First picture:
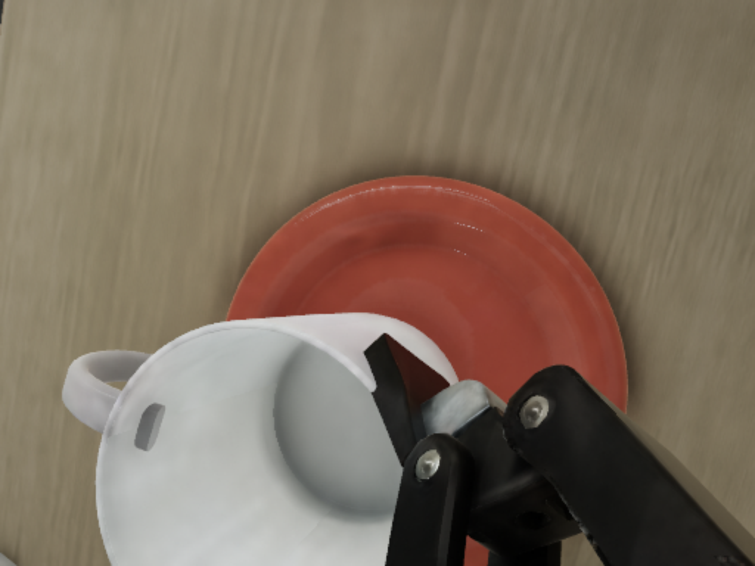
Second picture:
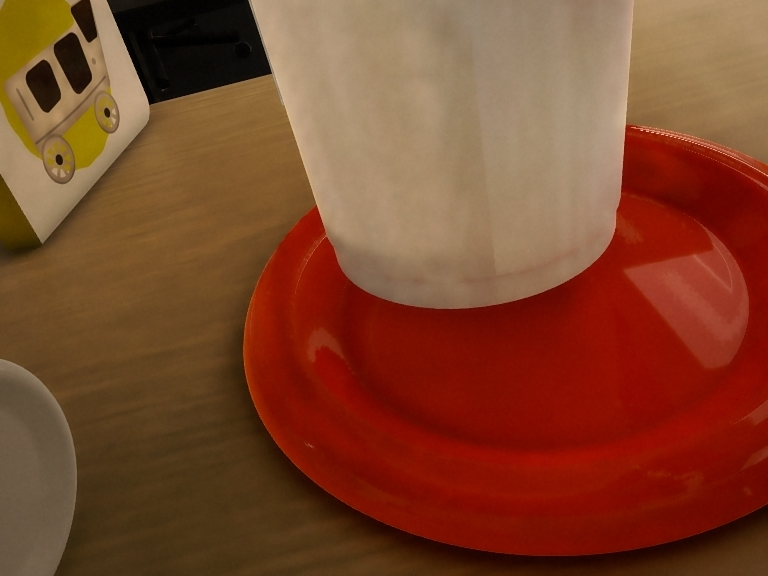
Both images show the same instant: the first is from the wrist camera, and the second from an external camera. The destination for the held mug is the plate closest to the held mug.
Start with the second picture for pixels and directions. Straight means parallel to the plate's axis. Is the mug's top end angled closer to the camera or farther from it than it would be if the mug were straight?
It's angled farther from the camera.

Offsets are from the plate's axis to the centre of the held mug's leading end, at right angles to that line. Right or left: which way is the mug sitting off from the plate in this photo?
left

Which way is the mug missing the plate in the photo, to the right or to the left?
It's missing it to the left.

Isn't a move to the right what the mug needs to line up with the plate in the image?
Yes

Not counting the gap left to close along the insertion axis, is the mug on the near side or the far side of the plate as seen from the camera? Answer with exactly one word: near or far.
far

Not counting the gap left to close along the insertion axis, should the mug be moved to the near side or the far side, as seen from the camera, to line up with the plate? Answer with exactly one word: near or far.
near
